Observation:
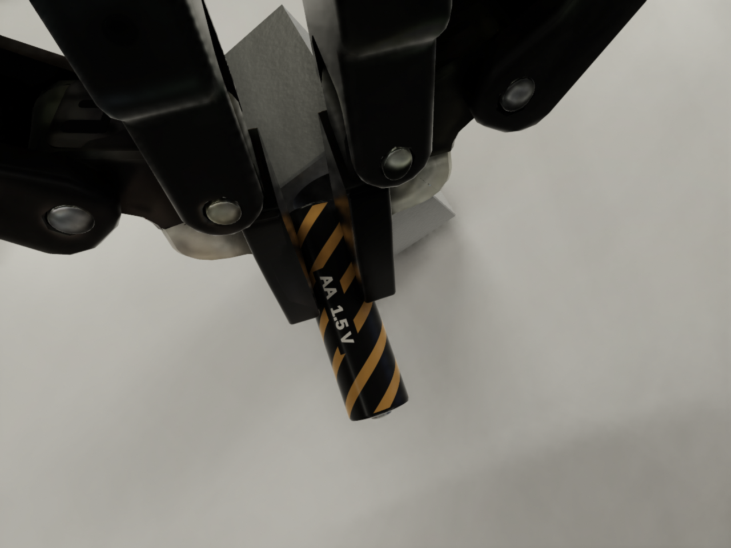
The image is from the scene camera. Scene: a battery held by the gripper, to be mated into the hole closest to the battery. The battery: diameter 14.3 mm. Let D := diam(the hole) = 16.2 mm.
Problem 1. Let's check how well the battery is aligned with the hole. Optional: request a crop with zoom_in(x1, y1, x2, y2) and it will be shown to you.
zoom_in(200, 100, 540, 440)
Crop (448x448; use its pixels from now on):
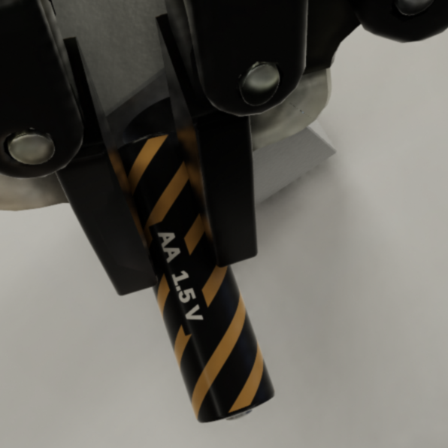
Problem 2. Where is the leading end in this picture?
[146, 145]
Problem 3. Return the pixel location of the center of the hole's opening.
[162, 121]
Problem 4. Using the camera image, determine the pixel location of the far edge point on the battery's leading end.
[153, 154]
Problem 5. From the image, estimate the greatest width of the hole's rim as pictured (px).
89 px
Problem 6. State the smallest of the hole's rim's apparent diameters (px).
37 px
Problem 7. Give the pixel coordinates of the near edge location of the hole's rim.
[154, 103]
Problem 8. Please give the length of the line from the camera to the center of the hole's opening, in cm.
12.6 cm
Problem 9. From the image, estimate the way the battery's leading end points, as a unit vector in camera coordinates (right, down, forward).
[-0.33, -0.94, 0.11]
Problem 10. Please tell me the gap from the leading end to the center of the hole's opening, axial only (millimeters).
3 mm
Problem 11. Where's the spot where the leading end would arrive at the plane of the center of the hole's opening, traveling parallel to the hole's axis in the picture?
[139, 132]
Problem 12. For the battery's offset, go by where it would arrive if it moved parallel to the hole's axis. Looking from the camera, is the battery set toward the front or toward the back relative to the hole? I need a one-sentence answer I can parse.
It is set toward the front.
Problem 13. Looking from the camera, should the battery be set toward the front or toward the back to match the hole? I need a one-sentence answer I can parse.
It should be set toward the back.
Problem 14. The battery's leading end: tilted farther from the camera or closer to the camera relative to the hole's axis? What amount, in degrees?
Closer, 8 degrees
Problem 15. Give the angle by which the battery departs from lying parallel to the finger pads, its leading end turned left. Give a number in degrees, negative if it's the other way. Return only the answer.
2
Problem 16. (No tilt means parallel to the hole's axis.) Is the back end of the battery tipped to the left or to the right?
left
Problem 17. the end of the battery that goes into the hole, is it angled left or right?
right
